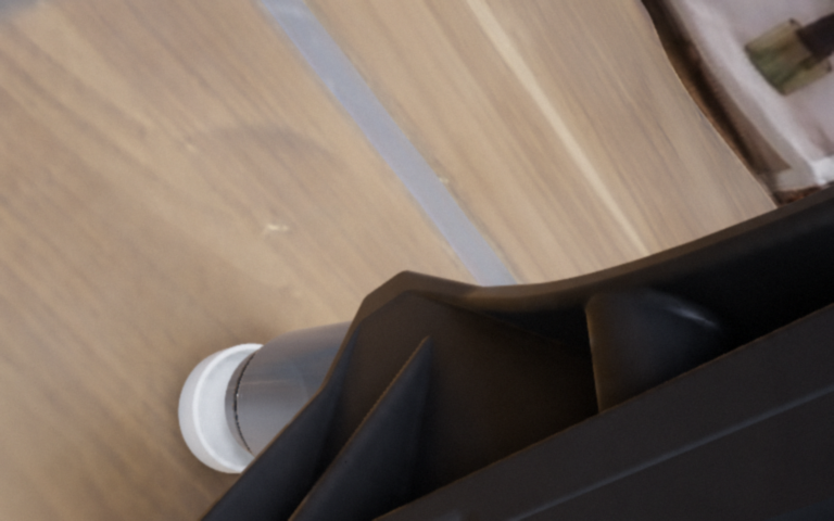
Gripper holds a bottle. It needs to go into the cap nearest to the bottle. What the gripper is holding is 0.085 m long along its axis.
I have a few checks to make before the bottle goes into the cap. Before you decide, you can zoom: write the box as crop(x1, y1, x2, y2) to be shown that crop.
crop(160, 290, 380, 510)
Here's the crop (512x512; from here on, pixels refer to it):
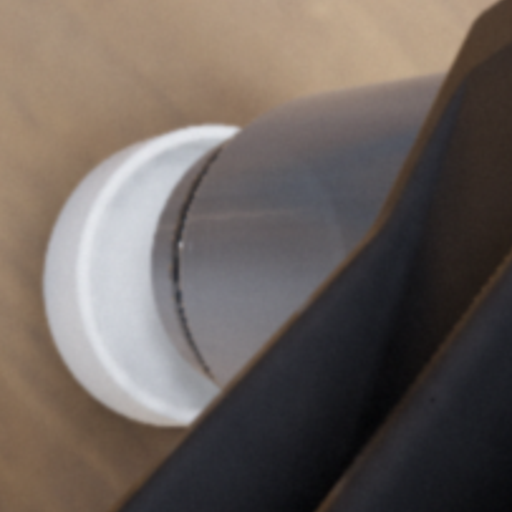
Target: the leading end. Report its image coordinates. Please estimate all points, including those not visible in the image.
(277, 260)
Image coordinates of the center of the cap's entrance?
(221, 271)
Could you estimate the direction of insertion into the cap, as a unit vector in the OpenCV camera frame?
[-0.64, 0.23, 0.74]
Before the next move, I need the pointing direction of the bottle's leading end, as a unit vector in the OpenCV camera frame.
[-0.59, 0.15, 0.79]
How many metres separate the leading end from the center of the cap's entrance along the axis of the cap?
0.0132 m
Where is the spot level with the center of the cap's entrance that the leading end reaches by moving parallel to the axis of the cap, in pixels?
(223, 269)
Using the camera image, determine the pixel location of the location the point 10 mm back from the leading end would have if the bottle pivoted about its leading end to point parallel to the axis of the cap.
(322, 252)
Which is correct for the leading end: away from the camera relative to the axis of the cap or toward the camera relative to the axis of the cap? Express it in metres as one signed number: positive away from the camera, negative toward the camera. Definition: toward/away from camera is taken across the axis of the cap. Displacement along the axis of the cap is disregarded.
0.0003
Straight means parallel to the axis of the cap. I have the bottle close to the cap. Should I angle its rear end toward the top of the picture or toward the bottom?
Top
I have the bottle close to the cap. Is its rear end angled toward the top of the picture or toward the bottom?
Bottom
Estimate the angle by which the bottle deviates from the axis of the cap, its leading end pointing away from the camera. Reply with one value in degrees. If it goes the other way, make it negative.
4
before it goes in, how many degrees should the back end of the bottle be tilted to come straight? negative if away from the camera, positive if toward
-4°
